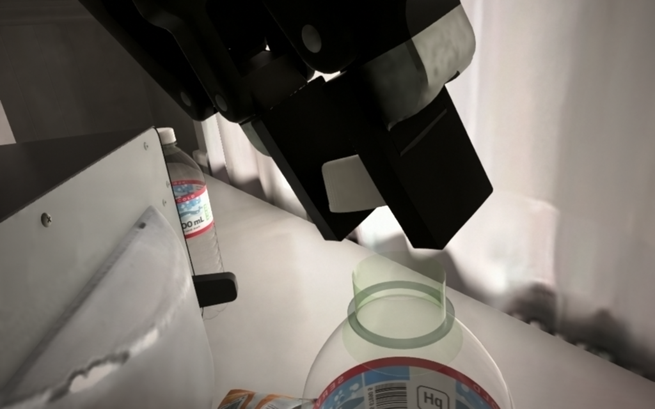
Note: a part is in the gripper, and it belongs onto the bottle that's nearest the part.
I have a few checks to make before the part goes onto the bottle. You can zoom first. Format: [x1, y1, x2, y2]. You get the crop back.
[280, 119, 570, 409]
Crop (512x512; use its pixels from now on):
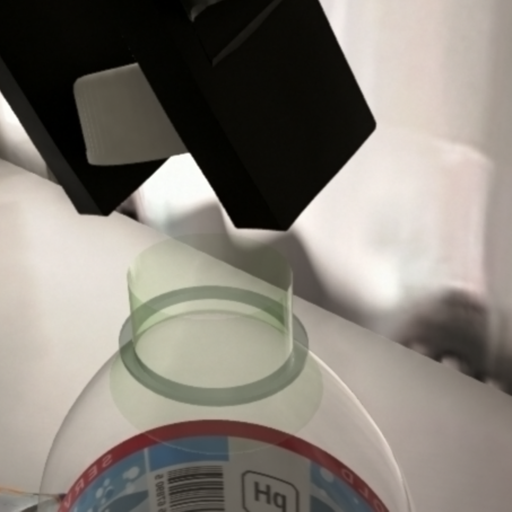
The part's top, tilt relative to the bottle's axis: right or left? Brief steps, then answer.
Lower end at (188, 138)
10 mm back along its center line: (172, 65)
If it were straight, that would be at (185, 66)
The difference has a component of 12.7 px left
At about 7.72 px/mm, that's 12.7 / 7.72 = 1.6 mm
Its top leans asin(1.6 / 10) = 9° that way, so its lower end points right
Answer: left
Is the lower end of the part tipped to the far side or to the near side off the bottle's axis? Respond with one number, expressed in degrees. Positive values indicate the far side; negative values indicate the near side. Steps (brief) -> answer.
If it were straight, the part would be seen about 69° from end-on
It's seen about 83° from end-on
Its top leans 83 - 69 = 14° to the far side, so its lower end points to the near side
Answer: -14
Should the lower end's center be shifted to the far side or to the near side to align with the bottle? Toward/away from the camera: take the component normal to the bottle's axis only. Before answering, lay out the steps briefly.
Lower end at (188, 138), bottle at (211, 334)
Gap along the axis ≈ 32.7 mm
Pushed straight on, it lands at (198, 340)
Its miss has a component of 6.0 px to the near side
Scale that way ≈ 4.05 px/mm
Offset = 6.0 / 4.05 = 1.5 mm
Answer: far side
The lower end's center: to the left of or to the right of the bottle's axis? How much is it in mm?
1.9 mm left
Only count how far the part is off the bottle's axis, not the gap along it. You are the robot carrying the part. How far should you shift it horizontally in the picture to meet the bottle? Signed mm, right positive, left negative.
+1.9 mm
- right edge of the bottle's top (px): (308, 334)
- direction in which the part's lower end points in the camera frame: [0.23, 0.97, 0.11]
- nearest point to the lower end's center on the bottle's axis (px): (202, 133)
